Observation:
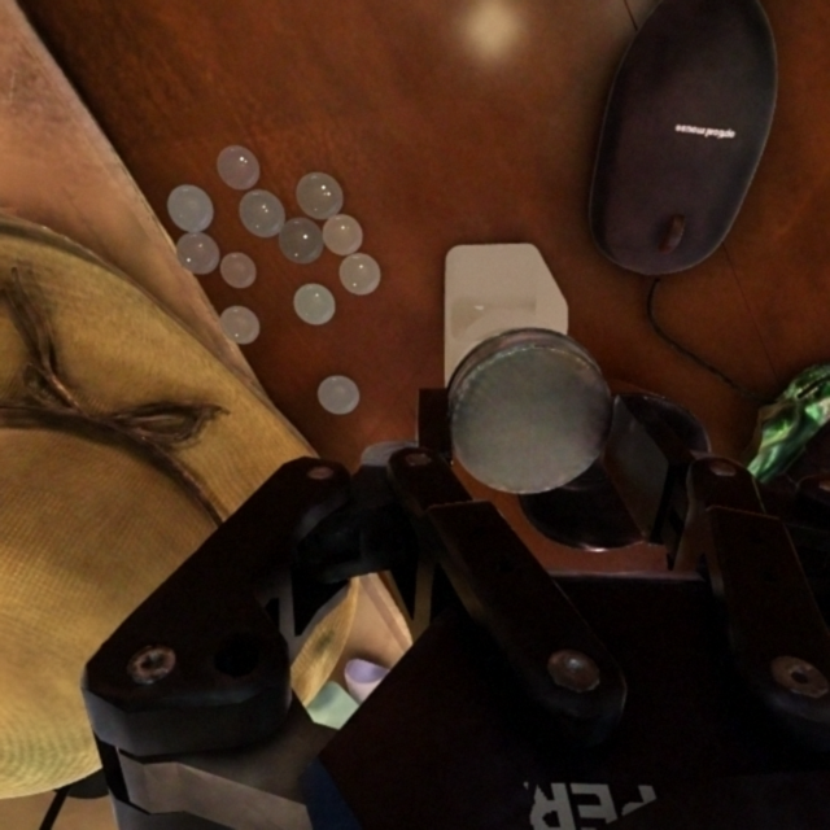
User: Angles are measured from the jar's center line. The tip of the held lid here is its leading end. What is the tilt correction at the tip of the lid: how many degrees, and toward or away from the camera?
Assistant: 2° toward the camera

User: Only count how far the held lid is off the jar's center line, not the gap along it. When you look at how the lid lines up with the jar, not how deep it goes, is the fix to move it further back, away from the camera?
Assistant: Yes

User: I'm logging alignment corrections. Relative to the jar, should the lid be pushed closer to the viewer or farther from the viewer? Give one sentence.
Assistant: It should be pushed farther from the viewer.

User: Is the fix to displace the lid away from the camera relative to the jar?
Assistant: Yes

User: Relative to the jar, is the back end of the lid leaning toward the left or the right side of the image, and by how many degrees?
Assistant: Toward the right side, 4 degrees

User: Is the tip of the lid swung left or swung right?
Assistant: It's swung left.

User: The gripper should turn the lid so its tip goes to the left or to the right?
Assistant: So the tip goes to the right.

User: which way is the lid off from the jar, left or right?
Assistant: right

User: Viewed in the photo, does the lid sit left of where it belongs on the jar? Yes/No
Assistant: No
